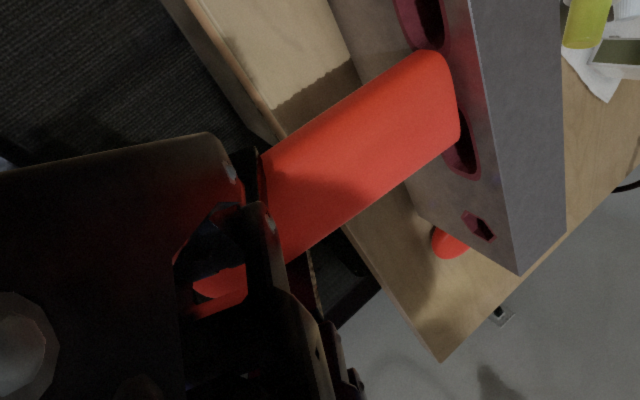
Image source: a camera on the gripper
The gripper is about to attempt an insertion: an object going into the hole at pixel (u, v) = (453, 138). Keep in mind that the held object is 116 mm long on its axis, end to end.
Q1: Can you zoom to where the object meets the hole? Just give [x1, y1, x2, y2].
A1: [180, 0, 570, 390]
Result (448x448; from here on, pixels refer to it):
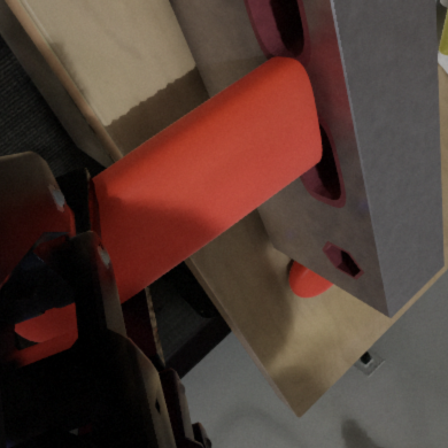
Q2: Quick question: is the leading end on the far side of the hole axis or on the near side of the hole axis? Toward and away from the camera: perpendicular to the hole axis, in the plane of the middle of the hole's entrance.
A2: Near side
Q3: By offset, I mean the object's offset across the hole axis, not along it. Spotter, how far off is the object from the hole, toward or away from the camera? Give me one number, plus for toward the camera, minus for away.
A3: +18.4 mm
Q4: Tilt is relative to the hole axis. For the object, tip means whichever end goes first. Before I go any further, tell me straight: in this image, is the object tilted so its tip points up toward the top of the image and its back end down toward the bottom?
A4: No
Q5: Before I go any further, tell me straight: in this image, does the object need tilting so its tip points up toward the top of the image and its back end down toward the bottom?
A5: Yes
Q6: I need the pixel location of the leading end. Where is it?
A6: (296, 112)
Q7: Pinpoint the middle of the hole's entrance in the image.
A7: (314, 159)
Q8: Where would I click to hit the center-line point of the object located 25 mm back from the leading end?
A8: (240, 151)
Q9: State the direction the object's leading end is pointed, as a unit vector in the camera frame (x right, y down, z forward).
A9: [0.81, -0.57, 0.16]
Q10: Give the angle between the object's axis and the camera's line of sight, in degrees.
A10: 56.7
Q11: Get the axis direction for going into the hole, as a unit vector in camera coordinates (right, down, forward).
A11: [0.76, -0.63, 0.15]
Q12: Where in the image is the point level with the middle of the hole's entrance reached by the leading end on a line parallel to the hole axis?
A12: (305, 105)
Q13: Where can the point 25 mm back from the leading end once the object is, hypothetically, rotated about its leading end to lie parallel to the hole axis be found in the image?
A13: (243, 156)
